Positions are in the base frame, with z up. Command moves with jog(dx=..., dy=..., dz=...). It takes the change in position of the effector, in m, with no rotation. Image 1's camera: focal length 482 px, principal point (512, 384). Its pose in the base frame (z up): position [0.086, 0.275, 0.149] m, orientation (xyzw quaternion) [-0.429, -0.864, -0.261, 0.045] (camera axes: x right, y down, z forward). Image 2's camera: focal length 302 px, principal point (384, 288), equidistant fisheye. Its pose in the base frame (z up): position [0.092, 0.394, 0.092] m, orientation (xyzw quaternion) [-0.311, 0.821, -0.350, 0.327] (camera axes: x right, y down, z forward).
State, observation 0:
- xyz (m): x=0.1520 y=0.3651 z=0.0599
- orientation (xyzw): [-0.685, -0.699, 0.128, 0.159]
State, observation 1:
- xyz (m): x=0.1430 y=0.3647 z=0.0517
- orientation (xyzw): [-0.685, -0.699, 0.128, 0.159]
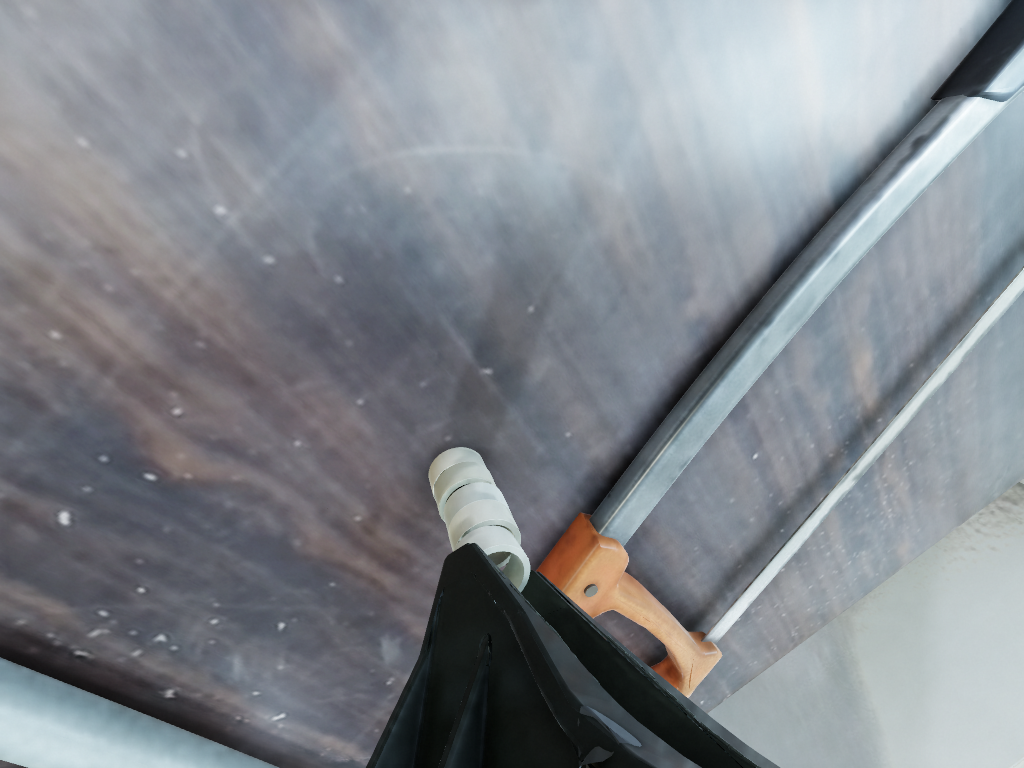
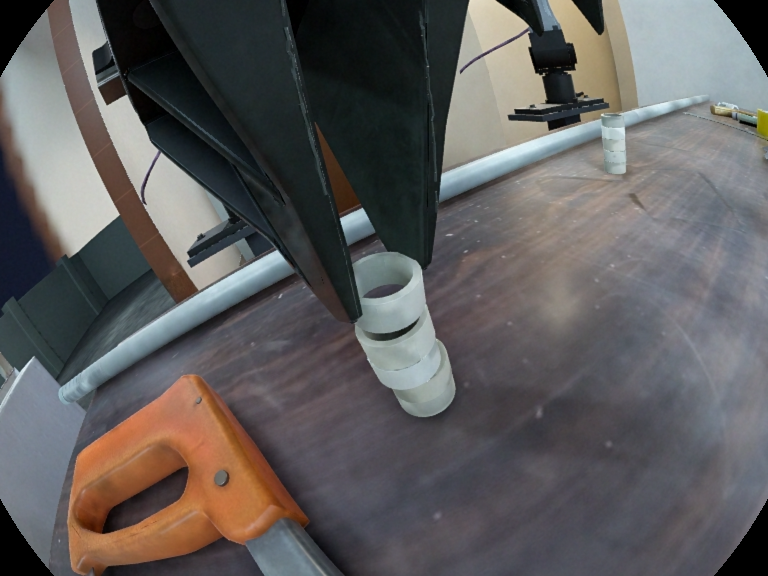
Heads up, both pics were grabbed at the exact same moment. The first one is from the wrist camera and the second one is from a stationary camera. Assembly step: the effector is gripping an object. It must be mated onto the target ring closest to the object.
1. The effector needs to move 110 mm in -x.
jog(dx=-0.1100, dy=0.0000, dz=0.0000)

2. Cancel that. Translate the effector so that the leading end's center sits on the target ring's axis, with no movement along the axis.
jog(dx=-0.0016, dy=0.0015, dz=0.0000)
